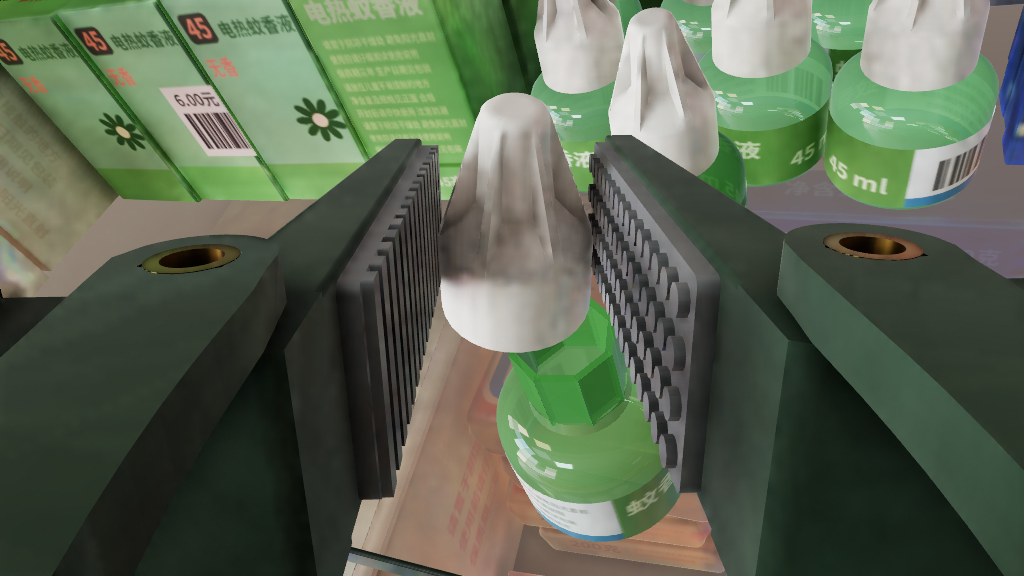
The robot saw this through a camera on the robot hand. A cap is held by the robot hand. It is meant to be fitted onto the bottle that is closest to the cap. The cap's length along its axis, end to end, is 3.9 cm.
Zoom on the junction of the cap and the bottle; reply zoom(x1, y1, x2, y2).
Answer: zoom(320, 0, 790, 470)
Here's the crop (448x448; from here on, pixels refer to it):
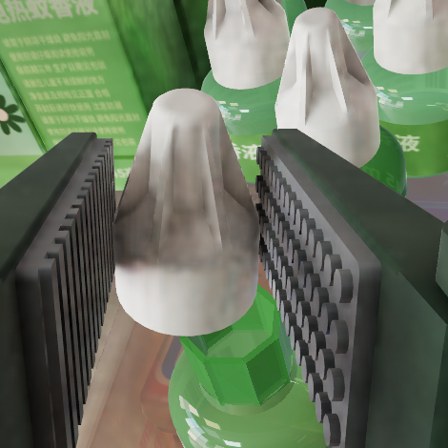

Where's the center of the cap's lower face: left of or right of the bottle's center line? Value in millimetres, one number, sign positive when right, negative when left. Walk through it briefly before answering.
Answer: Lower end at (186, 283), bottle at (230, 321)
Gap along the axis ≈ 11.0 mm
Pushed straight on, it lands at (200, 317)
Its miss has a component of 26.9 px left
Scale that way ≈ 4.94 px/mm
Offset = 26.9 / 4.94 = 5.4 mm
Answer: -5.4

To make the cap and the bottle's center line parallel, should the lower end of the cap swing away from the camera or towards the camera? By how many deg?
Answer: away, 1°

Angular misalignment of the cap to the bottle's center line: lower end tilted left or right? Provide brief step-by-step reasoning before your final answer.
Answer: Lower end at (186, 283)
30 mm back along its center line: (185, 152)
If it were straight, that would be at (140, 165)
The difference has a component of 47.2 px right
At about 6.23 px/mm, that's 47.2 / 6.23 = 7.6 mm
Its tail end leans asin(7.6 / 30) = 15° that way, so its lower end points left
Answer: left

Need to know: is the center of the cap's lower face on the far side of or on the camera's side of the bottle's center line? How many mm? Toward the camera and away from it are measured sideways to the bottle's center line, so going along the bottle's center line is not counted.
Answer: far side, 3.6 mm

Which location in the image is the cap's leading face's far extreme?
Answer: (170, 238)

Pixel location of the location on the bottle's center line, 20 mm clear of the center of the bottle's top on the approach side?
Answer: (207, 255)

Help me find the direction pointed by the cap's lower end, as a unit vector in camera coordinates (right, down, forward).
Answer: [0.01, 0.72, 0.70]

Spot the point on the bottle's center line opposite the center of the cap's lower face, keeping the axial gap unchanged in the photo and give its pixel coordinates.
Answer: (218, 286)
